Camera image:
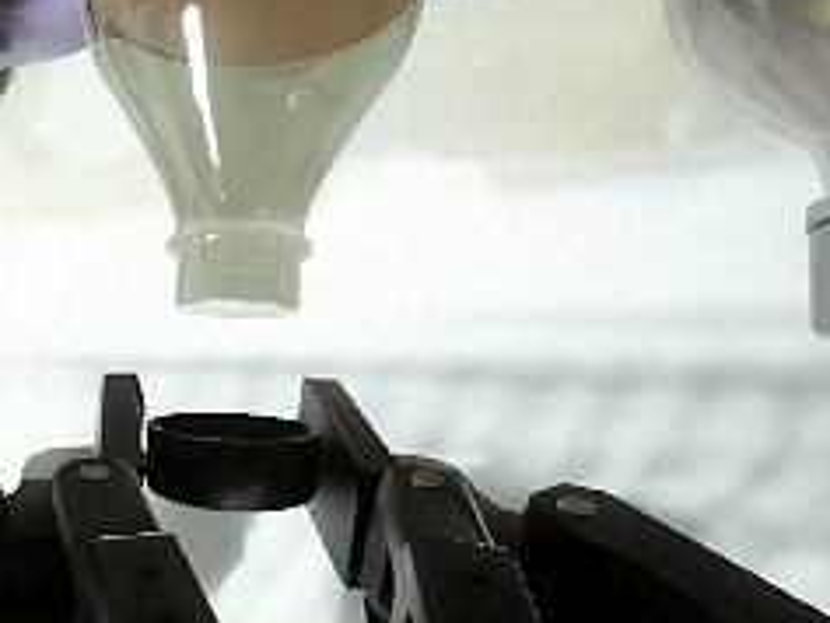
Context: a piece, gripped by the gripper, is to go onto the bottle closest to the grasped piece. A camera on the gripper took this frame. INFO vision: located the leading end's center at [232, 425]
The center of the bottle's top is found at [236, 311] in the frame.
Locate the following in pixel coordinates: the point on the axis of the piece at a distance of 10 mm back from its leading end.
[230, 481]

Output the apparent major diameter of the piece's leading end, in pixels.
176 px

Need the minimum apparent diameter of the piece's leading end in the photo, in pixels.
30 px

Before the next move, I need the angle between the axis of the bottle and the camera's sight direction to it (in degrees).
82°

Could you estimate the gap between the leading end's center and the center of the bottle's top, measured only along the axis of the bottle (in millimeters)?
22.4 mm

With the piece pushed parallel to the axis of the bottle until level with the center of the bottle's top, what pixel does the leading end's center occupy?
[237, 298]

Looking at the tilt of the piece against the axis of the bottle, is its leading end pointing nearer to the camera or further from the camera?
Nearer

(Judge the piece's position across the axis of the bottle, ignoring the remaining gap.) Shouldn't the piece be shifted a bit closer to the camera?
No

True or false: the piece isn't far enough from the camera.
True

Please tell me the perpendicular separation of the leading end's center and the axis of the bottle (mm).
16.5 mm
